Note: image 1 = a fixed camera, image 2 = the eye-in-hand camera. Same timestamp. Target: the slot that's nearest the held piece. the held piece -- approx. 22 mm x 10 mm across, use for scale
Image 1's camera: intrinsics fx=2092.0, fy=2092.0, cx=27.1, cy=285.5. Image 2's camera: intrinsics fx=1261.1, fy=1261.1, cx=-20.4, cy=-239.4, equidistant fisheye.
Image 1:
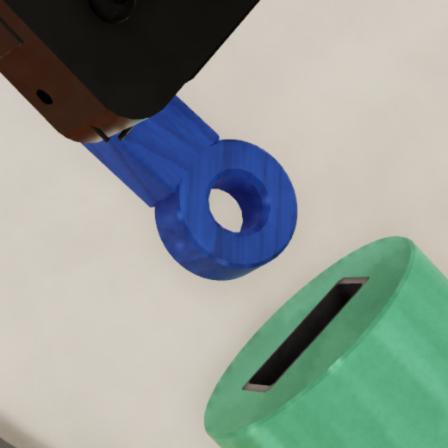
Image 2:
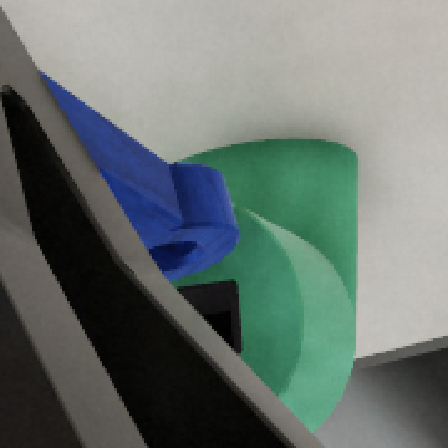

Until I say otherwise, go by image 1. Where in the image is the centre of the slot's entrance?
(305, 333)

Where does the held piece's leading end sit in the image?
(273, 254)

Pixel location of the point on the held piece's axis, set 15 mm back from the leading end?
(208, 193)

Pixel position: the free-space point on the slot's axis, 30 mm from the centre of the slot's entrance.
(178, 203)

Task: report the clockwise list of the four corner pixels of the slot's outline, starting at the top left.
(337, 283), (363, 283), (271, 386), (247, 383)

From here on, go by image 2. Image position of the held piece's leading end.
(186, 244)

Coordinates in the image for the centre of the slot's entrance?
(162, 326)

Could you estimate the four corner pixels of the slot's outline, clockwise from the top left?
(94, 302), (228, 284), (233, 351), (97, 366)

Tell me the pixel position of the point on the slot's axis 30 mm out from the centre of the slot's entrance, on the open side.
(81, 307)

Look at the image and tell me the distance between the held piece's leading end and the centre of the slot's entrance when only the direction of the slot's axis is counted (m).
0.0099

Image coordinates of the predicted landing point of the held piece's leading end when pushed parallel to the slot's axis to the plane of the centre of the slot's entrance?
(209, 253)

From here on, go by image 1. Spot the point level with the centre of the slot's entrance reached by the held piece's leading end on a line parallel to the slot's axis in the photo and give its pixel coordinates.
(313, 296)

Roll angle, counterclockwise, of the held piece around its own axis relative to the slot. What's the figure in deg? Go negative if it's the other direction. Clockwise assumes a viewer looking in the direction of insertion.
12

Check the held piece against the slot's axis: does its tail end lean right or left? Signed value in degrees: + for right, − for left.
-3

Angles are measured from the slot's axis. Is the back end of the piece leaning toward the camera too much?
No

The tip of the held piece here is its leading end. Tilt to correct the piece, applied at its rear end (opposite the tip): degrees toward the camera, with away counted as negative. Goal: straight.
5°

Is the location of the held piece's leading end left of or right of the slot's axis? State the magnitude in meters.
0.0053 m right

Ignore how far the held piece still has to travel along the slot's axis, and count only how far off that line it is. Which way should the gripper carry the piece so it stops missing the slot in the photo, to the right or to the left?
It should carry it to the left.

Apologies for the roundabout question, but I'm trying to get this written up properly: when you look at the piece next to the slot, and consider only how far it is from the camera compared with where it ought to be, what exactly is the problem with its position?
It's too far from the camera
